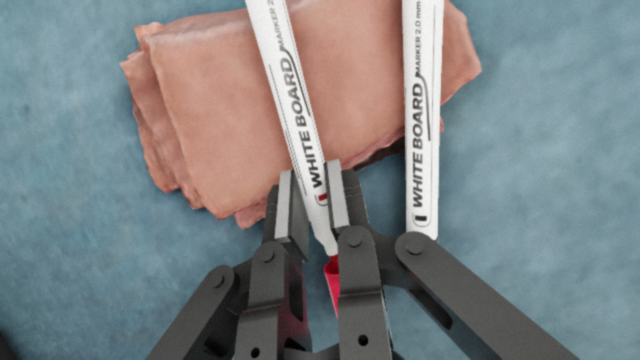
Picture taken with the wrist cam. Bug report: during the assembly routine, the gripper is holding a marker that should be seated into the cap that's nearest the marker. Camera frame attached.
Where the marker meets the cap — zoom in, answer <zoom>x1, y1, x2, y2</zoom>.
<zoom>280, 210, 380, 310</zoom>
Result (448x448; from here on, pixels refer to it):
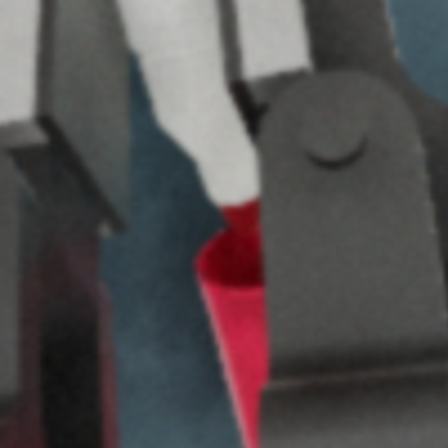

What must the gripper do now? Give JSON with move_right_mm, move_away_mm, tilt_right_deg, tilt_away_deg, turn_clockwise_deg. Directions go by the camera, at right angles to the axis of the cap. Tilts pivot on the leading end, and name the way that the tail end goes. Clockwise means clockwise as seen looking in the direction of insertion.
{"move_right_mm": 0.3, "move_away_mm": 1.9, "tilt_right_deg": -1, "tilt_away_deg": 1, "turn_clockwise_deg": 0}
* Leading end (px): (248, 233)
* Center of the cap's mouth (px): (257, 252)
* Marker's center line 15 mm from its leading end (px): (217, 118)
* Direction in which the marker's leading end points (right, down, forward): [0.24, 0.93, 0.28]
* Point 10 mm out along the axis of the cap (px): (235, 177)
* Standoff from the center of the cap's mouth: 4 mm
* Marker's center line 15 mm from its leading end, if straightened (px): (215, 117)
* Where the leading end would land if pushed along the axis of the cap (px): (257, 262)
